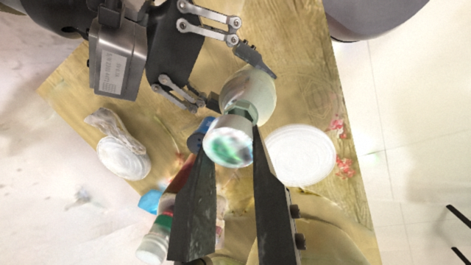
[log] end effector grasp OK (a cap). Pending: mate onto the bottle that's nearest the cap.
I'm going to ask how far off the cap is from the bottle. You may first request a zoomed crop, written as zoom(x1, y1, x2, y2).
zoom(180, 80, 280, 180)
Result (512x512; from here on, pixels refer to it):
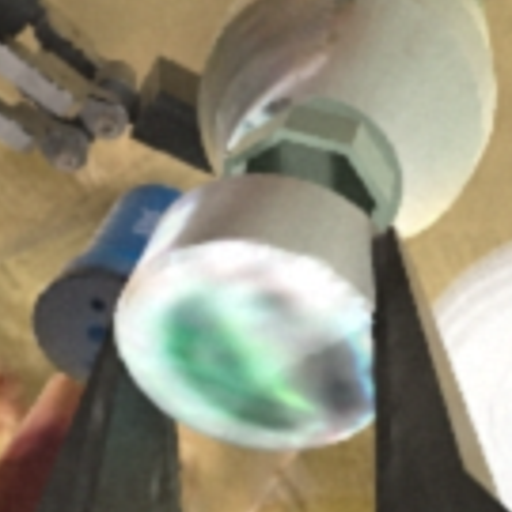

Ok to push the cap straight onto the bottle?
No. Swing the cap's tail end 3.7° to the left and 8.6° toward the viewer, pivoting on its leading end. Then slide it straight on.

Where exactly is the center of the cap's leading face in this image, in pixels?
(275, 279)

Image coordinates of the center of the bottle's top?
(298, 214)
